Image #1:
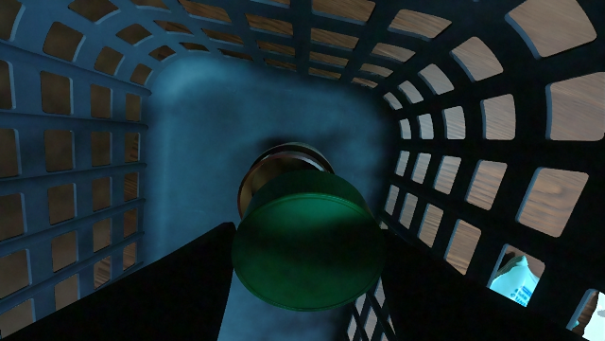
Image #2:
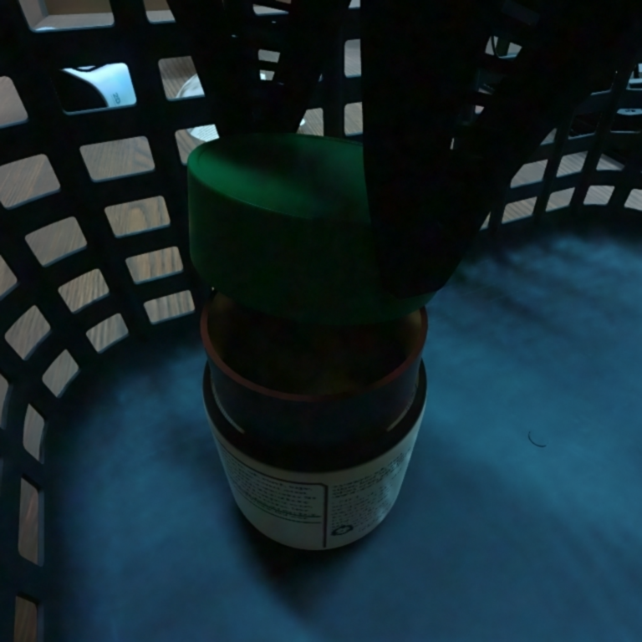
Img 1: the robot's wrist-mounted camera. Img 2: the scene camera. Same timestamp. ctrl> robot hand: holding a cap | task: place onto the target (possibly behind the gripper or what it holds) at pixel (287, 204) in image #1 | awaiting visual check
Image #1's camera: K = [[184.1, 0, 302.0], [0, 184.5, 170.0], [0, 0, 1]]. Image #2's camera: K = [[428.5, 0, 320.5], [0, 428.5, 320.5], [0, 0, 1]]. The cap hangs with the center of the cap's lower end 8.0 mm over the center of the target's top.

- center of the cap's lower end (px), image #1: x=307, y=227
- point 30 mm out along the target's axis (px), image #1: x=279, y=231
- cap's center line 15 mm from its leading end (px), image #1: x=308, y=247
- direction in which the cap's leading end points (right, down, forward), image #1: [0.00, -0.36, 0.93]
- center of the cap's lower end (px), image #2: x=317, y=252
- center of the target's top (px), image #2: x=314, y=310
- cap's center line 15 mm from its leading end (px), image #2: x=325, y=199
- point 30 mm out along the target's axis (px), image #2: x=313, y=206
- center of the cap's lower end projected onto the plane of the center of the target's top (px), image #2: x=317, y=275
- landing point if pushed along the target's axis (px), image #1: x=307, y=220

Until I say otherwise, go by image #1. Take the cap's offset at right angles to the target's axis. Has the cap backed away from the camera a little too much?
Yes

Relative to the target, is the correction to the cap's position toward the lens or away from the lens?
Toward the lens

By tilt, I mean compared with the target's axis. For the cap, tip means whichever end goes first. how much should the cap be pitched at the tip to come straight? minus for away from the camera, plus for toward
-10°

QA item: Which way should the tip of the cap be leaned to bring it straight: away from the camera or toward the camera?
The tip should be leaned 10° away from the camera.

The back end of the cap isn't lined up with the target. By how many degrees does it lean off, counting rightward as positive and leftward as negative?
+3°

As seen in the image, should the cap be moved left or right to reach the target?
Left

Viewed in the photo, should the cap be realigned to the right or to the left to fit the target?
Left

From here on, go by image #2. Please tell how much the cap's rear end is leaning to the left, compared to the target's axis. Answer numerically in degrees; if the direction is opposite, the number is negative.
-7
